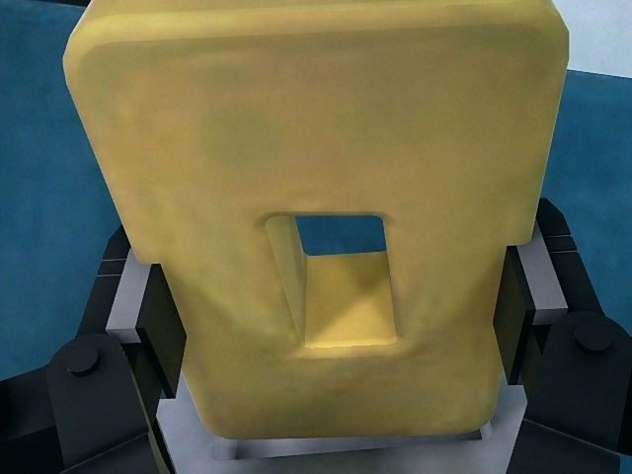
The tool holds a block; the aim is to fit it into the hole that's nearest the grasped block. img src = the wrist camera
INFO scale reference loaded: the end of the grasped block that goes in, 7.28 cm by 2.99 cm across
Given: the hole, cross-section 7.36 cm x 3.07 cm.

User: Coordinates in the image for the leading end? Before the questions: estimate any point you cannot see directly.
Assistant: (343, 390)
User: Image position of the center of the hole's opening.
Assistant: (347, 404)
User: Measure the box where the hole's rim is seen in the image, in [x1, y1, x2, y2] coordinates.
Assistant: [209, 351, 494, 462]
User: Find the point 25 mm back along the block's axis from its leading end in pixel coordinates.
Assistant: (341, 334)
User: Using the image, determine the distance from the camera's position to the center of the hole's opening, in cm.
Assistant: 18.1 cm
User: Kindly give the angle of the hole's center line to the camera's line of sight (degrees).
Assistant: 41
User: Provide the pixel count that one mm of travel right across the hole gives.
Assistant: 3.6
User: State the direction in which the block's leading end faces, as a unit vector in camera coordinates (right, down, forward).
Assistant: [0.05, 0.71, 0.70]
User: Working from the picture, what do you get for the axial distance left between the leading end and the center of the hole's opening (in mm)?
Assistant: 5.6
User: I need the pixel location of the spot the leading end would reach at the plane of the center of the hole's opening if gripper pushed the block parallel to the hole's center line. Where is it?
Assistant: (346, 404)
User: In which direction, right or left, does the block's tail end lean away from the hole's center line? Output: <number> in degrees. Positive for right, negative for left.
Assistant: 5
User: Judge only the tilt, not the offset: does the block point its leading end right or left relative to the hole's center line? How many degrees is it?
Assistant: 5 deg left
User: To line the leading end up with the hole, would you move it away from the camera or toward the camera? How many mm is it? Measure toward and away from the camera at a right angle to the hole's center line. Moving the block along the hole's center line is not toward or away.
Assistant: 0.0 mm
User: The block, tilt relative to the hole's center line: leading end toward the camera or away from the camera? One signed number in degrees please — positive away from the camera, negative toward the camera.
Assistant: 11
